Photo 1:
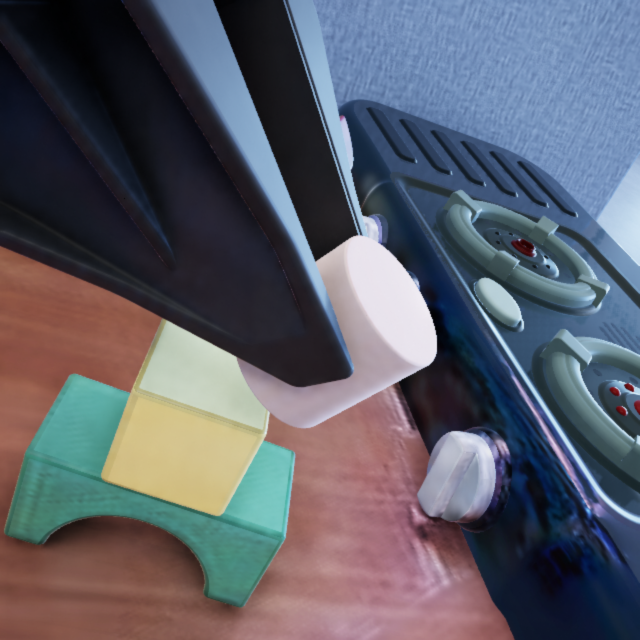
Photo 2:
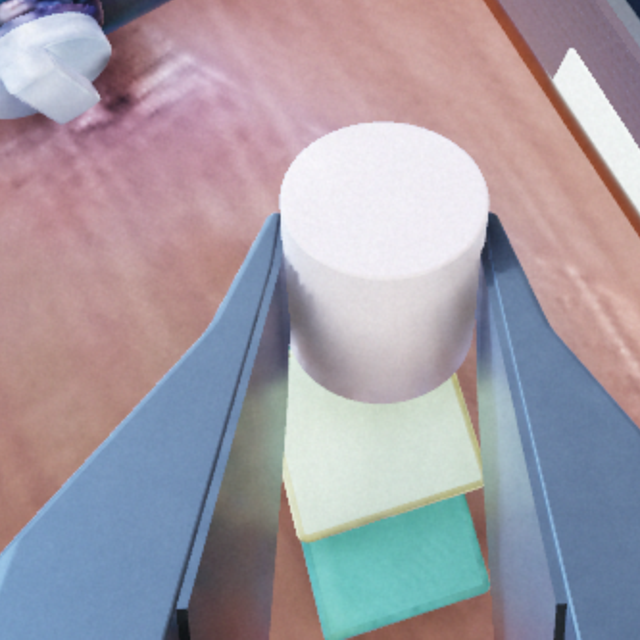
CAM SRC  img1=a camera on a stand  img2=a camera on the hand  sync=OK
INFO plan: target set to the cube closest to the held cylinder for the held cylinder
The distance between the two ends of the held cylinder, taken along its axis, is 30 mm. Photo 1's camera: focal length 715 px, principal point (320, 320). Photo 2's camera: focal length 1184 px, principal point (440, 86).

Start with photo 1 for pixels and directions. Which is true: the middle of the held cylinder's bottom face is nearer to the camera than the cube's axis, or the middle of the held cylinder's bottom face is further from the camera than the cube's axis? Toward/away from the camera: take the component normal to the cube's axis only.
Nearer
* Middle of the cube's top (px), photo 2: (370, 422)
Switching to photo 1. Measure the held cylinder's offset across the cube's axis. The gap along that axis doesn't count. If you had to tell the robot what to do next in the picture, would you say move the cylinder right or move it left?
I'd say move it left.
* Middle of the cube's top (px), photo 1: (212, 367)
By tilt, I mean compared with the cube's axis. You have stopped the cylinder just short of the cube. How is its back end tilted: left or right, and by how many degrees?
Right, 26°
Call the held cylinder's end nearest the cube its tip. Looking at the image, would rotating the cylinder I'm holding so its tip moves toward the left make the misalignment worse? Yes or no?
Yes
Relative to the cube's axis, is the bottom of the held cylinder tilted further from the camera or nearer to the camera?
Further
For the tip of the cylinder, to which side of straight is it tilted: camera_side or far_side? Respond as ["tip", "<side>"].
["tip", "far_side"]
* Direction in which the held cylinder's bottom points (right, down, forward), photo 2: [-0.06, 0.73, 0.68]
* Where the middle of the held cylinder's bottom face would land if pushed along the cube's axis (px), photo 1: (264, 401)
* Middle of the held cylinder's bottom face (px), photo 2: (380, 324)
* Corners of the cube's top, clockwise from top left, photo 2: (250, 361), (435, 304), (492, 484), (300, 549)
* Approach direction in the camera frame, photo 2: [-0.08, 0.35, 0.93]
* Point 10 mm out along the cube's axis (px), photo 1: (227, 333)
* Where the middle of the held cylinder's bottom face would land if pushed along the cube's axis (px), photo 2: (378, 334)
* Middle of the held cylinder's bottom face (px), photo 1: (282, 366)
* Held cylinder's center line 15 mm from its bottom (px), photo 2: (382, 262)
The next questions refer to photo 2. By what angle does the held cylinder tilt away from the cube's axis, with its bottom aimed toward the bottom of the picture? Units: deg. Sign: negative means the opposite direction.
27
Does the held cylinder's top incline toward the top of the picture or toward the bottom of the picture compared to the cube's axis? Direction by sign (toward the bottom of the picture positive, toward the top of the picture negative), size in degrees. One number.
-27
